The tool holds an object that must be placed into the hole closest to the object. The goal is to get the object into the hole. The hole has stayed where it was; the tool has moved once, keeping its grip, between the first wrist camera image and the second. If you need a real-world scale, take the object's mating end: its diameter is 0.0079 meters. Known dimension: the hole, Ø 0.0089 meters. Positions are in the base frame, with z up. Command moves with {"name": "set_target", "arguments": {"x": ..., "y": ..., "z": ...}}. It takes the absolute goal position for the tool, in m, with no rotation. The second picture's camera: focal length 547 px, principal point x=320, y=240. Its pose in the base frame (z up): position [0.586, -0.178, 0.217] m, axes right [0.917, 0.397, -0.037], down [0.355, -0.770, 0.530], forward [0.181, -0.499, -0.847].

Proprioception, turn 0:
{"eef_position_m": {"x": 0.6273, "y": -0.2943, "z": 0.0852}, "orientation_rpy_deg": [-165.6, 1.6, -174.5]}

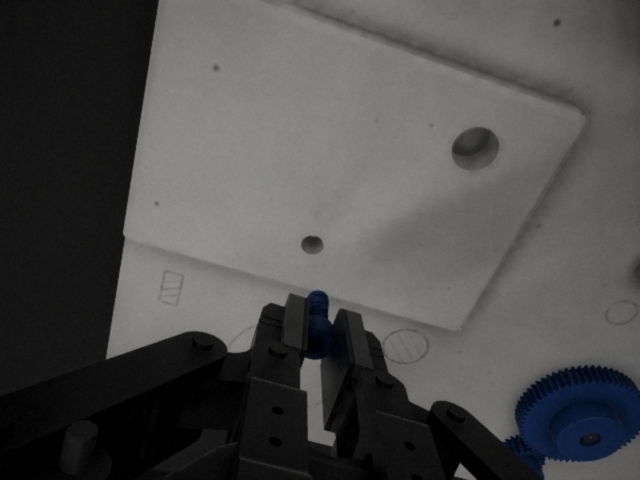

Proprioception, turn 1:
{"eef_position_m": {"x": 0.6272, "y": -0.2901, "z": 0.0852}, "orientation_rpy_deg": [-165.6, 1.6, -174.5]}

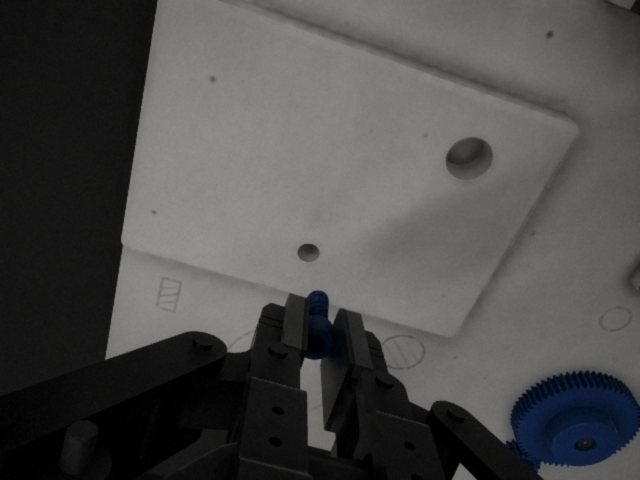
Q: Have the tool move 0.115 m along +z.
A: {"name": "set_target", "arguments": {"x": 0.6272, "y": -0.2901, "z": 0.2002}}
